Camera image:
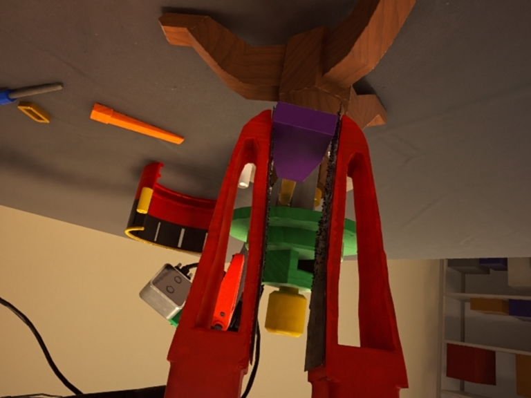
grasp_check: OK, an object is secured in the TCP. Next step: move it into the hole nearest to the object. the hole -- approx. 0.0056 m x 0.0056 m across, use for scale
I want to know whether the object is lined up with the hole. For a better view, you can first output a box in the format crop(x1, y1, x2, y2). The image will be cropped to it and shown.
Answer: crop(220, 160, 320, 260)
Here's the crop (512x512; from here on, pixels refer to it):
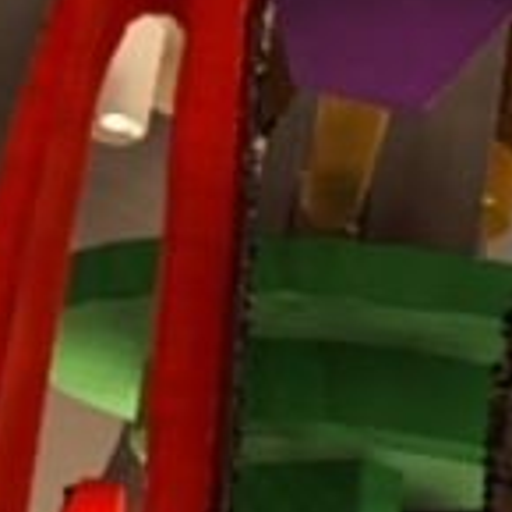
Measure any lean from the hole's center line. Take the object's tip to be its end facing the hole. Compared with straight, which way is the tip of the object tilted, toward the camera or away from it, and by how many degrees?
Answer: Away from the camera, 2°
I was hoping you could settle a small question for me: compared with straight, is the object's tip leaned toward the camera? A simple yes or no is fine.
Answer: No
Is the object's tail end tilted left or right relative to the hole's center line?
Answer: right
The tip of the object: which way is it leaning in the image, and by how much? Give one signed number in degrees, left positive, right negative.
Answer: 5°
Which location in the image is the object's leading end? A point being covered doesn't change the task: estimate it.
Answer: (330, 202)
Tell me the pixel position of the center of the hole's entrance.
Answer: (328, 212)
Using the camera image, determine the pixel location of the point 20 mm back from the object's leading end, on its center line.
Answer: (349, 127)
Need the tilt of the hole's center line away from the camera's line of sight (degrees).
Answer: 18
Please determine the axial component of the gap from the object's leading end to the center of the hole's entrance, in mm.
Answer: 3.6
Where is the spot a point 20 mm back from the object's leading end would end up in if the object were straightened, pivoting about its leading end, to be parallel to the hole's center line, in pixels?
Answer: (326, 119)
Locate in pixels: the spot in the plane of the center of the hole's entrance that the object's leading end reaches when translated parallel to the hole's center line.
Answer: (331, 215)
